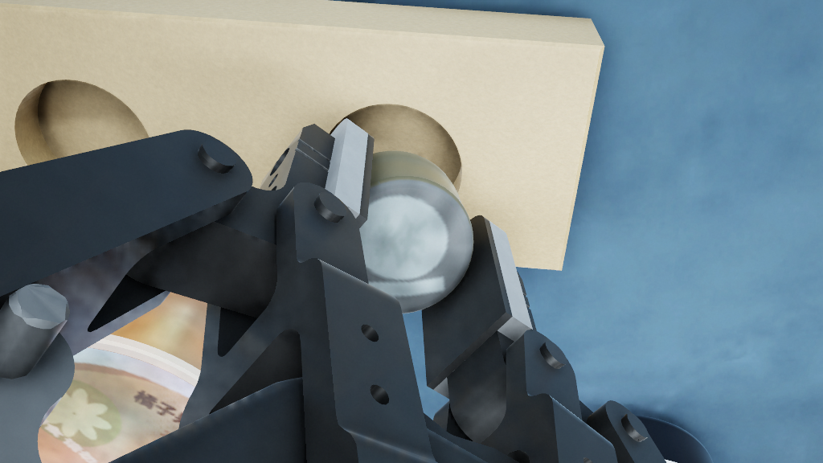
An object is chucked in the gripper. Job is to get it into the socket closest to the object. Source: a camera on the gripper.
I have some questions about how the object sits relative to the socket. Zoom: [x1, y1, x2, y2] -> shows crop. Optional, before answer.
[240, 20, 570, 350]
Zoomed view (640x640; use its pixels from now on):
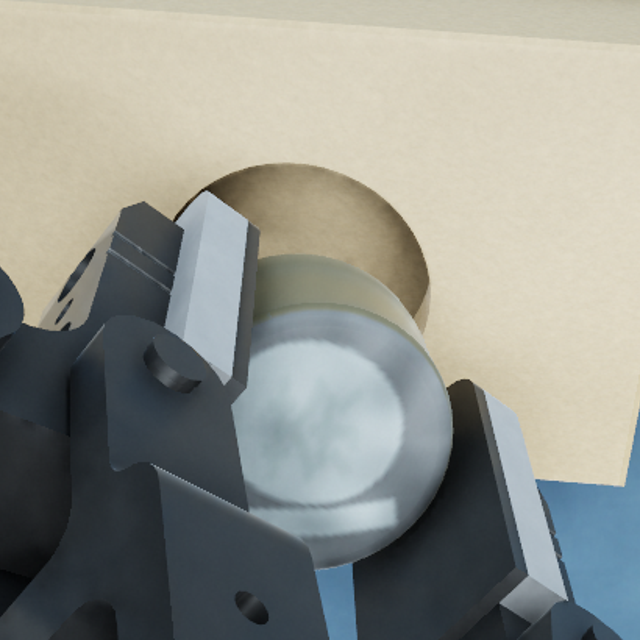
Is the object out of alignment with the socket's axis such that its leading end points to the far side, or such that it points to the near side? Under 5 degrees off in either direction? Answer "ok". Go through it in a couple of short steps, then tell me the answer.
Leading end at [292, 385]
10 mm back along its center line: [304, 418]
If it were straight, that would be at [282, 433]
The difference has a component of 17.1 px to the near side
At about 7.95 px/mm, that's 17.1 / 7.95 = 2.2 mm
Its rear end leans asin(2.2 / 10) = 13° that way, so its leading end points to the far side
Answer: Far side
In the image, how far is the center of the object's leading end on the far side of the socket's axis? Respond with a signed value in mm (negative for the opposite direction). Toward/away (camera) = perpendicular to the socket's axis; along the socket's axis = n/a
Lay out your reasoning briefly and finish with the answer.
Leading end at [292, 385], socket at [291, 293]
Gap along the axis ≈ 21.7 mm
Pushed straight in, it lands at [310, 298]
Its miss has a component of 1.0 px to the far side
Scale that way ≈ 7.1 px/mm
Offset = 1.0 / 7.1 = 0.1 mm
Answer: 0.1
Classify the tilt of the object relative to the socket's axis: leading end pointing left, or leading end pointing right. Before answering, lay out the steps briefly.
Leading end at [292, 385]
10 mm back along its center line: [304, 418]
If it were straight, that would be at [282, 433]
The difference has a component of 18.4 px right
At about 9.42 px/mm, that's 18.4 / 9.42 = 2.0 mm
Its rear end leans asin(2.0 / 10) = 12° that way, so its leading end points left
Answer: Left
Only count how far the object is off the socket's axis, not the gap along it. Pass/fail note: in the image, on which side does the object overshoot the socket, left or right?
Right
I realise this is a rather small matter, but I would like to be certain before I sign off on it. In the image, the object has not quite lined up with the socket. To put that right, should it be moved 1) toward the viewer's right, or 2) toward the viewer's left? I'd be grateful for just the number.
2
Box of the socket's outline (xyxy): [154, 163, 429, 411]
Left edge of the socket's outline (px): [155, 263]
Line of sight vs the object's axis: 22 degrees
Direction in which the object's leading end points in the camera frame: [-0.16, -0.36, 0.92]
